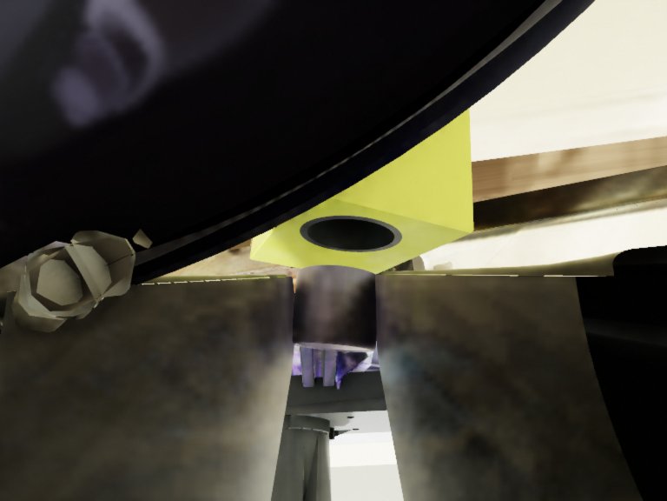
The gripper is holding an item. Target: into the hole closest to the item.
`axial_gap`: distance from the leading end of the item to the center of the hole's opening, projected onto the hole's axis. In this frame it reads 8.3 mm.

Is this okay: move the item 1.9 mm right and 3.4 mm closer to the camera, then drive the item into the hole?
Yes. It's already straight, so go ahead.
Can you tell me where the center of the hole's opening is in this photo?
(350, 236)
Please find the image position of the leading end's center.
(338, 276)
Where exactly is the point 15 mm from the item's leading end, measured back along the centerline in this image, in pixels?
(332, 347)
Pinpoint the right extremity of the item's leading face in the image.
(380, 280)
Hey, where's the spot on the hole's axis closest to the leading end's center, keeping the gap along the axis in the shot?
(347, 273)
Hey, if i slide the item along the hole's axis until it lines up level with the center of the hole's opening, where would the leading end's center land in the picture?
(341, 240)
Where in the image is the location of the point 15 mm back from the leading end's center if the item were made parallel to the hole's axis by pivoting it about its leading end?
(333, 347)
